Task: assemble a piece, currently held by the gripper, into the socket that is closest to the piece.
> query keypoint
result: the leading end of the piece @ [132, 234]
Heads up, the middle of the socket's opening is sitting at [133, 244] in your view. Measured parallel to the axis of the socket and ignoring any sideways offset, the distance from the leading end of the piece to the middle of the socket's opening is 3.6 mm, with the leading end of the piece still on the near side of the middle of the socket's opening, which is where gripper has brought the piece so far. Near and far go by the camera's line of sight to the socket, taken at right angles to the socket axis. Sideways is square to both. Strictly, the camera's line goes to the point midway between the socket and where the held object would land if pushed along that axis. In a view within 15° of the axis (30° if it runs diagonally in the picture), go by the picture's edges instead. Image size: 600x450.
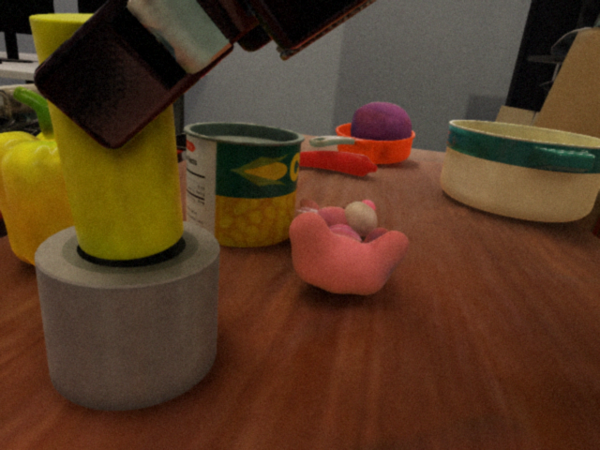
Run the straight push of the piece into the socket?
Not yet. Swing the piece's upper end 5 degrees to the right and 6 degrees further from the camera, pivoting on its bottom. Then slide it straight in.

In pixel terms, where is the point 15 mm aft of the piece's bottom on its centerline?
[125, 187]

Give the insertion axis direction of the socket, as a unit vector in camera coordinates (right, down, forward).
[-0.10, 0.93, 0.35]

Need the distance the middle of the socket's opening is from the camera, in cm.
14.0 cm
